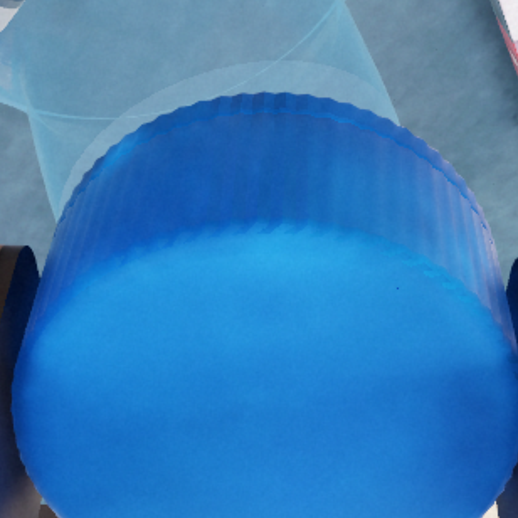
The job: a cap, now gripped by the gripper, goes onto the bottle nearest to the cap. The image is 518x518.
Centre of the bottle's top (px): (237, 195)
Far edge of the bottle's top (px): (271, 288)
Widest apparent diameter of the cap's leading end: 447 px
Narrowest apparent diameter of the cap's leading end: 356 px
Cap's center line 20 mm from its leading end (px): (270, 445)
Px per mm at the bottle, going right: 10.6
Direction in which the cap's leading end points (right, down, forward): [-0.02, -0.60, 0.80]
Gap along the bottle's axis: 10.0 mm
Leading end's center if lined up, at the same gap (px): (267, 277)
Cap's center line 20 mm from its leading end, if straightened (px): (345, 480)
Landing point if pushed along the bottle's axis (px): (245, 209)

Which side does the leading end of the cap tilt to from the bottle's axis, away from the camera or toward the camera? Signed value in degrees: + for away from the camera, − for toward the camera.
22

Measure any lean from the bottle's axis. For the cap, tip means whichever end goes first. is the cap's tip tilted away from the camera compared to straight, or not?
yes

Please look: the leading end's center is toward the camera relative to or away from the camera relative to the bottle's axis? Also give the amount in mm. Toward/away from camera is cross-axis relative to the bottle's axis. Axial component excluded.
Away, 2.4 mm

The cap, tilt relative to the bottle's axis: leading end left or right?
Right

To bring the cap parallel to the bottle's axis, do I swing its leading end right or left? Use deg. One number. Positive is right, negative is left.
-13

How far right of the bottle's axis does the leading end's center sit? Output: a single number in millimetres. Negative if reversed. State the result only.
0.3
